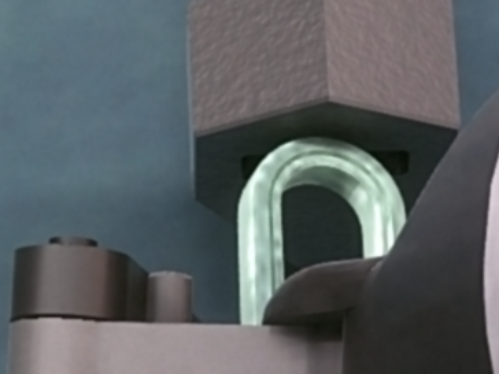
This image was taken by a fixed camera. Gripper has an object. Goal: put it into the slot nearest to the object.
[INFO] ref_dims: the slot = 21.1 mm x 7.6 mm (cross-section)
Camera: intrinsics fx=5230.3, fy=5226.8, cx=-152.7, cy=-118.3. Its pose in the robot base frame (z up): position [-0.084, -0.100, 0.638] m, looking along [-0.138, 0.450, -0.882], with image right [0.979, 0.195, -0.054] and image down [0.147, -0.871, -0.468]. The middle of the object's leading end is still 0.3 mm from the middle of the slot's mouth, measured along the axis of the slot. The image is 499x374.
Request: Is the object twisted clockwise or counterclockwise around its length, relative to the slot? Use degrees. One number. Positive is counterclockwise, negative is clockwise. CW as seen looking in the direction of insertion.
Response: -16.3
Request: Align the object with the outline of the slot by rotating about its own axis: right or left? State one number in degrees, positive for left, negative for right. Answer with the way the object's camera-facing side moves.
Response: +16.3
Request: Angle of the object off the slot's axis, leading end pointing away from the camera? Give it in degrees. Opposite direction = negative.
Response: +2.3
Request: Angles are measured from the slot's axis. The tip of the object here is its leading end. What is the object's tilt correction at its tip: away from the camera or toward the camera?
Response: The tip needs 2.3° toward the camera.
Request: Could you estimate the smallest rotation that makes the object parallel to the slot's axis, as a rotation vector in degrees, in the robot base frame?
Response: [2, 0, 0]
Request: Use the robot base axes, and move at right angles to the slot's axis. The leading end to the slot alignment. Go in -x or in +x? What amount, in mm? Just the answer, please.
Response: +x, 1.0 mm
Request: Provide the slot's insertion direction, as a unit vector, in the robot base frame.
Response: [-0.20, 0.98, 0.00]
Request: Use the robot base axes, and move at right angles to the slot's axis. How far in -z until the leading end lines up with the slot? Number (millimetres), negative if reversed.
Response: +6.3
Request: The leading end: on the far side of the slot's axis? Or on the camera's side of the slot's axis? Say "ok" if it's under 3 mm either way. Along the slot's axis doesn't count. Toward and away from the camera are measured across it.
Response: Camera's side
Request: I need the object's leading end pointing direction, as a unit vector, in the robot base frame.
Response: [-0.20, 0.98, -0.04]
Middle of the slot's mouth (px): (324,165)
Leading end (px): (318,146)
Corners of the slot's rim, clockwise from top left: (241,155), (410,150), (407,175), (240,180)
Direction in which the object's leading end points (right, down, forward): [0.00, -0.86, 0.50]
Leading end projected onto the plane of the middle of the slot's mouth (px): (318,144)
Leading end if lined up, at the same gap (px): (325,167)
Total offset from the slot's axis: 6.3 mm
